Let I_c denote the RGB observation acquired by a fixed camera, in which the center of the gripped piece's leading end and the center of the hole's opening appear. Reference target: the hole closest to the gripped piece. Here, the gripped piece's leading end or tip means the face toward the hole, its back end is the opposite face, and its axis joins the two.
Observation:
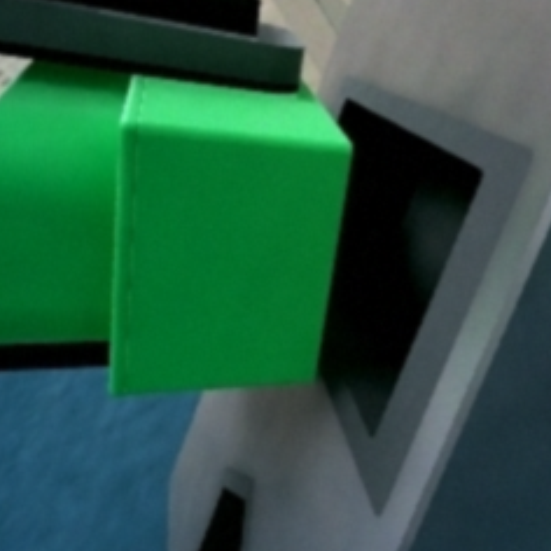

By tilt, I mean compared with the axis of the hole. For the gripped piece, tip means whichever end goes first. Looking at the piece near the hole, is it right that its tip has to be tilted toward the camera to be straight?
No
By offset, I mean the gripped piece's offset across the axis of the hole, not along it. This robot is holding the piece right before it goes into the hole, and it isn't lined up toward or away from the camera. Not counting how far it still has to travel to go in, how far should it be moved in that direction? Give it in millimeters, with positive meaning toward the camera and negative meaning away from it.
+10 mm
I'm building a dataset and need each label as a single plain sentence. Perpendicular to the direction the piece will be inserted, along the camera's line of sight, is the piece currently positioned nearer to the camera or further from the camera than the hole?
It is positioned further from the camera.
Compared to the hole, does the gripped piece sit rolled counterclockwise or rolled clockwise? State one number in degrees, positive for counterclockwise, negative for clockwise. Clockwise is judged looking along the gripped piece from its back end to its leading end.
-6.7
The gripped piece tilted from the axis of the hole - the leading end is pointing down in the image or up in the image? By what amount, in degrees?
13.9° up
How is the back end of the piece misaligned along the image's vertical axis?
Tilted down
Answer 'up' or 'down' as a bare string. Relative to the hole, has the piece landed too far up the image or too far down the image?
up
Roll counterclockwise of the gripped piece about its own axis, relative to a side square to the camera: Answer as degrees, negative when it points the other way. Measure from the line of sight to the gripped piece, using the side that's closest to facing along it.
-19.7
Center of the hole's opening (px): [355, 222]
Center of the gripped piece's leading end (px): [291, 179]
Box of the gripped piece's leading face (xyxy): [258, 45, 354, 386]
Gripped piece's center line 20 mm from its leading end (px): [152, 169]
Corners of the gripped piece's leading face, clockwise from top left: [276, 45], [354, 145], [314, 386], [258, 197]
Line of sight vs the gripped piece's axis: 79.6°
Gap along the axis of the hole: 9 mm
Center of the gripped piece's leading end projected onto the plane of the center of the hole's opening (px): [344, 196]
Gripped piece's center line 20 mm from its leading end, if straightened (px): [158, 137]
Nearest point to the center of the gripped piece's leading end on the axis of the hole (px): [298, 205]
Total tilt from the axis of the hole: 14.0°
